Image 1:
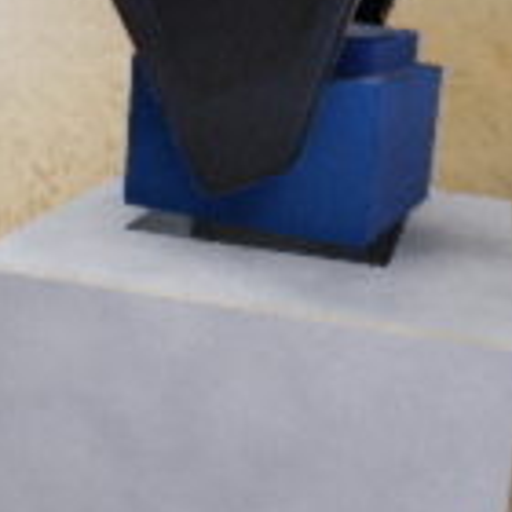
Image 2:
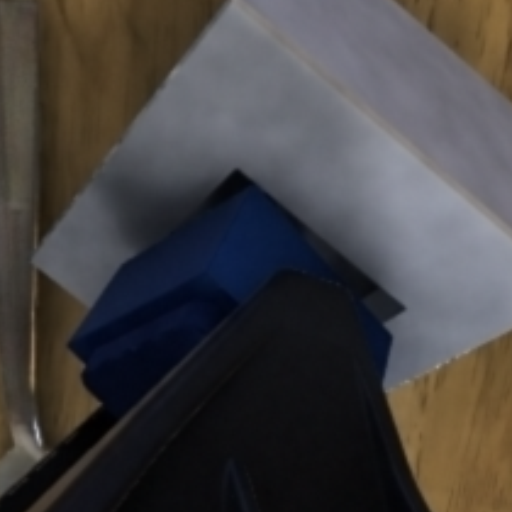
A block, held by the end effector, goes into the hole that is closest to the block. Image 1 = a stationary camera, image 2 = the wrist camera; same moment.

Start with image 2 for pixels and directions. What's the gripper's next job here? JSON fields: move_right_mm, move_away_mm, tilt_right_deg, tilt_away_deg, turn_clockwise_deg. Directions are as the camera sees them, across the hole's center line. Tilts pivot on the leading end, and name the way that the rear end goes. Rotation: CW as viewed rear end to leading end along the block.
{"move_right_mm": 0.6, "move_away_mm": -0.2, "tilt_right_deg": -1, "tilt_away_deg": 0, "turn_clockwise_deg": -10}
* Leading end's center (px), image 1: (284, 201)
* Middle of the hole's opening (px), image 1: (279, 217)
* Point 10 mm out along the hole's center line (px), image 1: (286, 145)
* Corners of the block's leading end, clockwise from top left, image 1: (121, 204), (226, 165), (428, 198), (362, 249)
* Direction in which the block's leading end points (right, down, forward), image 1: [-0.08, 0.98, 0.18]
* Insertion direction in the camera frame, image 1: [-0.09, 0.98, 0.18]
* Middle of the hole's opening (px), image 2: (257, 289)
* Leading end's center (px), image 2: (249, 298)
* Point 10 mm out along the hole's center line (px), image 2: (237, 333)
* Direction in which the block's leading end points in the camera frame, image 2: [0.37, -0.56, 0.74]
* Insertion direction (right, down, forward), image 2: [0.38, -0.56, 0.74]
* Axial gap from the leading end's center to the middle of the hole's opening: 2 mm
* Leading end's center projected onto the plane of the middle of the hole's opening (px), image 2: (253, 288)
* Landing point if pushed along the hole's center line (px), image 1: (283, 217)
